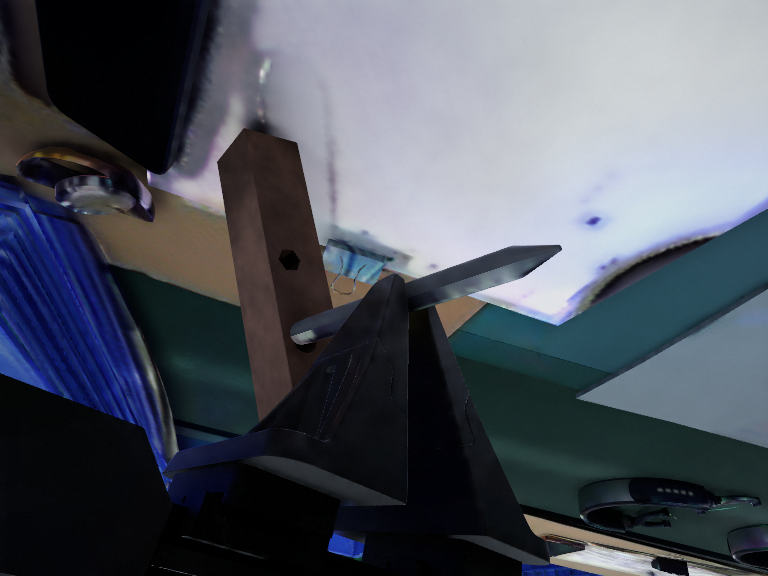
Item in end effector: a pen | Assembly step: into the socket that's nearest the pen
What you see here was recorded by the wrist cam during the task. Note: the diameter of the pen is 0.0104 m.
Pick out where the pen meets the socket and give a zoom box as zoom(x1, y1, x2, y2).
zoom(270, 260, 380, 370)
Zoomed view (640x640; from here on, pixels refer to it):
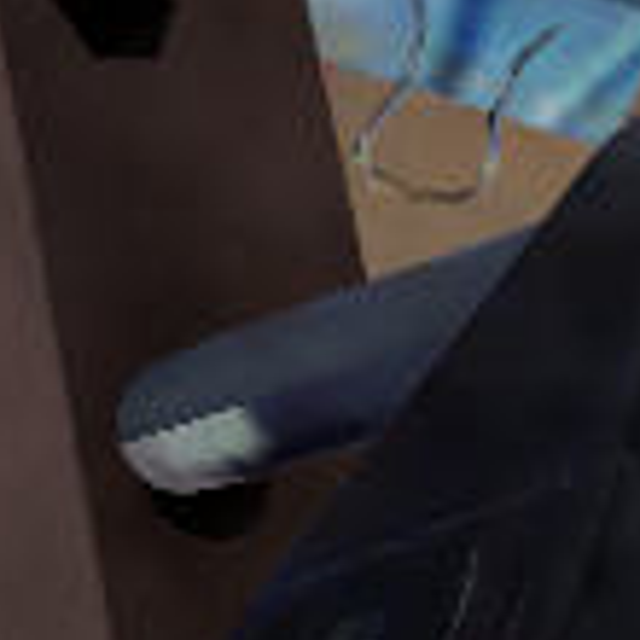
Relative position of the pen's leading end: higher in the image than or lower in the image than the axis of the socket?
higher
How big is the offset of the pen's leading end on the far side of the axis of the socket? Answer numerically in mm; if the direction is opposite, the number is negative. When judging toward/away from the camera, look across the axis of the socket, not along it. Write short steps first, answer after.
Leading end at (168, 429), socket at (206, 464)
Gap along the axis ≈ 0.7 mm
Pushed straight in, it lands at (163, 432)
Its miss has a component of 22.8 px to the near side
Scale that way ≈ 11.26 px/mm
Offset = 22.8 / 11.26 = 2.0 mm
Answer: -2.0
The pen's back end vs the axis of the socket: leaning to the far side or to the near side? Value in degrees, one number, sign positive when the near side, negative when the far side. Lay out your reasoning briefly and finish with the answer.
If it were straight, the pen would be seen about 37° from end-on
It's seen about 31° from end-on
Its back end leans 37 - 31 = 6° to the near side, so its leading end points to the far side
Answer: 6
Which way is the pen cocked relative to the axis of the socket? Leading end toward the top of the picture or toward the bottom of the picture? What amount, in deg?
up, 6°
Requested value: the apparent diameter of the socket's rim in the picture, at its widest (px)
156 px
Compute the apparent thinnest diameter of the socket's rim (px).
127 px
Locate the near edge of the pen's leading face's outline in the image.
(115, 456)
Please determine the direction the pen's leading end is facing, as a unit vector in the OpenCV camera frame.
[-0.63, 0.24, 0.74]
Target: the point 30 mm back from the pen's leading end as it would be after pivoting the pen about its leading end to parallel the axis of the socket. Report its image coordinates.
(415, 294)
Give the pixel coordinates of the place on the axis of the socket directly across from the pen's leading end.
(211, 462)
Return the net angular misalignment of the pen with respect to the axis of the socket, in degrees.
8°
